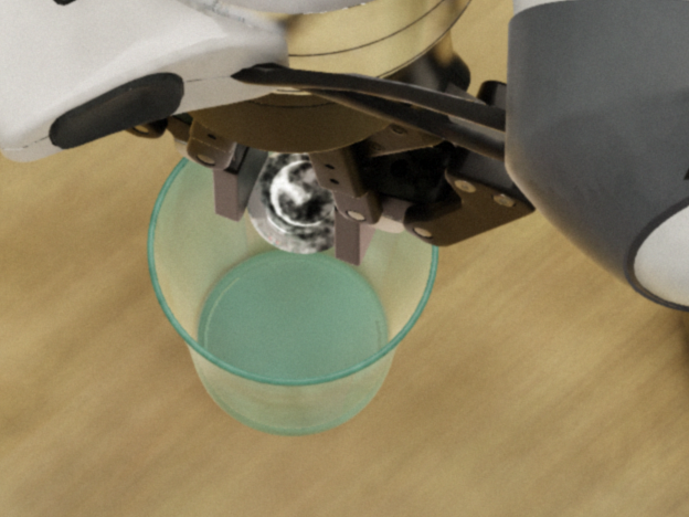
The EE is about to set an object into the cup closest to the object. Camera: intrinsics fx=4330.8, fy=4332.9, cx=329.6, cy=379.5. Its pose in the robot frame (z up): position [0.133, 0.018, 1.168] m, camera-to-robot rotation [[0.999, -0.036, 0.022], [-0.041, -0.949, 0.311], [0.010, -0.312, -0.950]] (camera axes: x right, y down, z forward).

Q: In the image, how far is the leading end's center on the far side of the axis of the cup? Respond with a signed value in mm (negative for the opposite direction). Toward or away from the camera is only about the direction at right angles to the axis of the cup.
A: 10.4
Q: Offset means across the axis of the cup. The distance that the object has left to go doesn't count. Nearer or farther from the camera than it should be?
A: farther
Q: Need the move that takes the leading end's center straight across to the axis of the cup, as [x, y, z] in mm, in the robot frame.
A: [-3.5, -10.3, 0.0]
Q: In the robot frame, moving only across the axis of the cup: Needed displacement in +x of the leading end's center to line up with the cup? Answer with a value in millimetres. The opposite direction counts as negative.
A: -3.5
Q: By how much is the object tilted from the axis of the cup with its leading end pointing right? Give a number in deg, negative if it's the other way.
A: 1
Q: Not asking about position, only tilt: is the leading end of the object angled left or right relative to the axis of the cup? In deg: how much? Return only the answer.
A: Right, 1°
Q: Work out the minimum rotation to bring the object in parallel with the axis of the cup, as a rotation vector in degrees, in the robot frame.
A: [0, 1, 0]
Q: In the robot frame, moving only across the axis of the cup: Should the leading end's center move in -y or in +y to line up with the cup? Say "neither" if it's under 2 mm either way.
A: -y
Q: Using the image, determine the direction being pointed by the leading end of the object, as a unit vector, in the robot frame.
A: [0.02, 0.00, -1.00]
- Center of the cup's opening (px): (292, 246)
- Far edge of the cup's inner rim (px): (294, 116)
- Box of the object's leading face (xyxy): [246, 144, 362, 253]
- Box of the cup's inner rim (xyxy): [153, 116, 432, 378]
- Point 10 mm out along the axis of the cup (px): (293, 233)
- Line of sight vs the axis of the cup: 20°
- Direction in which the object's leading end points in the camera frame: [0.01, 0.31, 0.95]
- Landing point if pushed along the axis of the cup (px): (304, 209)
